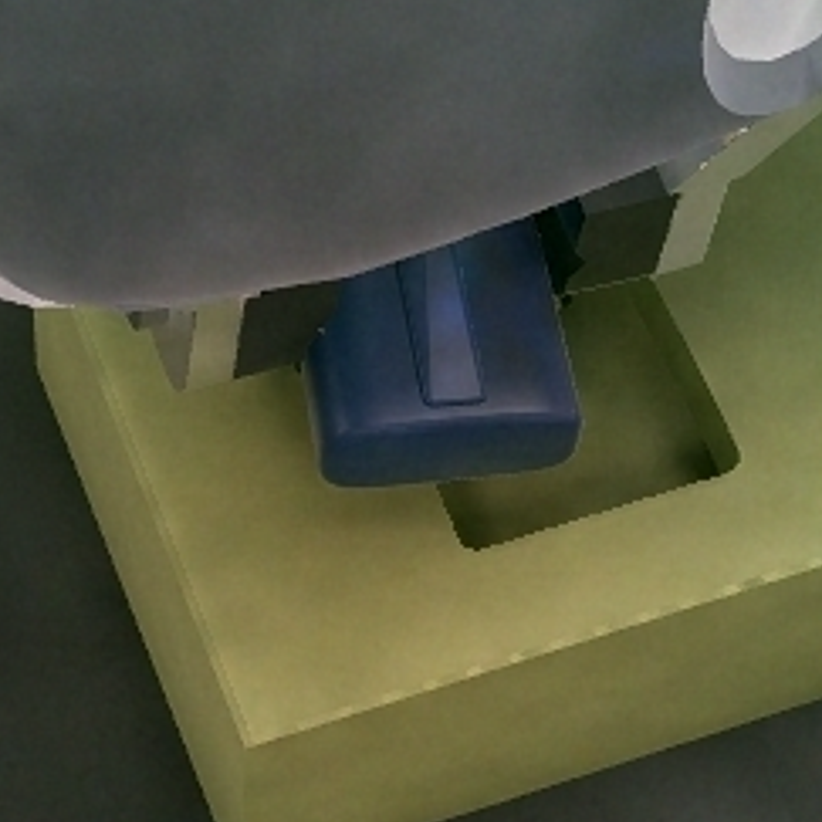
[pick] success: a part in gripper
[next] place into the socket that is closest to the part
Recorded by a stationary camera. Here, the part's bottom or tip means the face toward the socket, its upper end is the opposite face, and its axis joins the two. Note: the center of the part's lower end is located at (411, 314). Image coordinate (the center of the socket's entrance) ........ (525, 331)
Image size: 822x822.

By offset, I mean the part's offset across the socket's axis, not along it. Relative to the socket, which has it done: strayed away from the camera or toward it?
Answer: toward
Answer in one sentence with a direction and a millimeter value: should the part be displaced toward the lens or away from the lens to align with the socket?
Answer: It should be displaced 3.0 mm away from the lens.
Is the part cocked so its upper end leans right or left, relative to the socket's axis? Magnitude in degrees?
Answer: 5° right
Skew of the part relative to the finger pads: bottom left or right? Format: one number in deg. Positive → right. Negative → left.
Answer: 0
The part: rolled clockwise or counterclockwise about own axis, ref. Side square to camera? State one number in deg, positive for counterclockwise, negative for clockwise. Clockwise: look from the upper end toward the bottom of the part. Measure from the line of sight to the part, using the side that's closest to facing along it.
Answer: 23
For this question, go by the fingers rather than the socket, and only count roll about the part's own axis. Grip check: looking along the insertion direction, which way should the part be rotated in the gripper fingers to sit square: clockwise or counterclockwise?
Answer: Counterclockwise
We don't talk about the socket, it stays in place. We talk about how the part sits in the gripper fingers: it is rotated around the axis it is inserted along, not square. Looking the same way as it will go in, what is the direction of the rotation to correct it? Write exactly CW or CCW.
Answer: CCW
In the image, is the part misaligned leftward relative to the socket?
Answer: Yes
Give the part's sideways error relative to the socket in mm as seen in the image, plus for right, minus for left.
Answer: -11.1 mm
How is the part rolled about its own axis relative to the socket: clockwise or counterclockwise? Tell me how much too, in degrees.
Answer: 11° clockwise
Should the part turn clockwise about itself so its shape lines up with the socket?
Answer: No
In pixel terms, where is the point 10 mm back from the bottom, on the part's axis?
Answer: (425, 261)
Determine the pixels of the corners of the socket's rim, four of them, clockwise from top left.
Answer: (311, 200), (583, 121), (746, 467), (465, 554)
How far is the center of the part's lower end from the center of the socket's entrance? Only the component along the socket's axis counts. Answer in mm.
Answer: 5.6 mm
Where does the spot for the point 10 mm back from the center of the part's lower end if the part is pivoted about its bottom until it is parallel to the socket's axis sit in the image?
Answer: (416, 258)
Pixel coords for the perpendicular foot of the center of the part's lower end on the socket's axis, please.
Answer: (530, 301)
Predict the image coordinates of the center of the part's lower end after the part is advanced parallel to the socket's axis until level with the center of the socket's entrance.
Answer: (408, 345)
